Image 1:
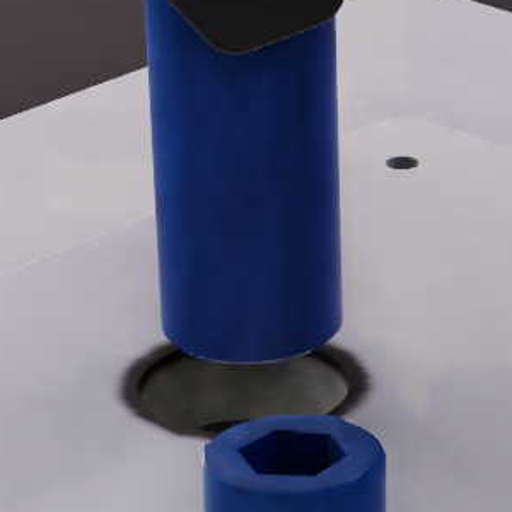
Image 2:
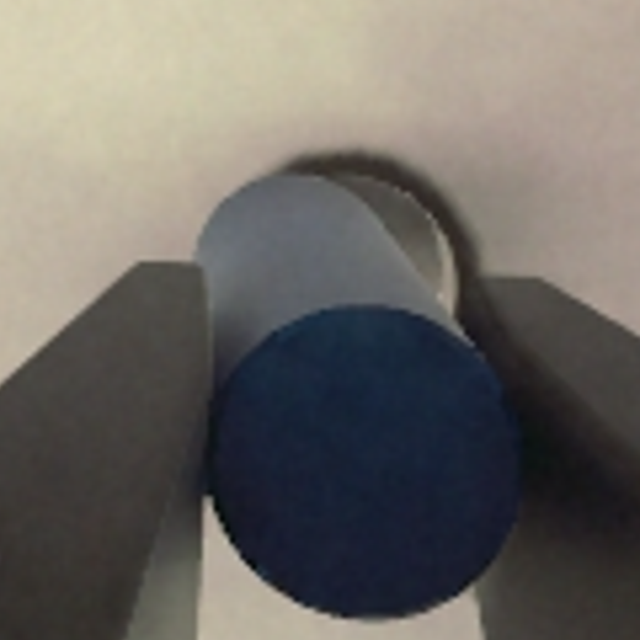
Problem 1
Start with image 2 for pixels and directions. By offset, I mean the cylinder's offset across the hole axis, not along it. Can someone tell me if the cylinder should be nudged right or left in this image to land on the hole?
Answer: It should be nudged right.
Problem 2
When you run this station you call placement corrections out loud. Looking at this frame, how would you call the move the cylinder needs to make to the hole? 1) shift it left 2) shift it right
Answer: 2
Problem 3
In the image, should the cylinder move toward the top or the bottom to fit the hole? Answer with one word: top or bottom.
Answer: bottom
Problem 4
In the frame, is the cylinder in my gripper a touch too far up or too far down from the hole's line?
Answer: up
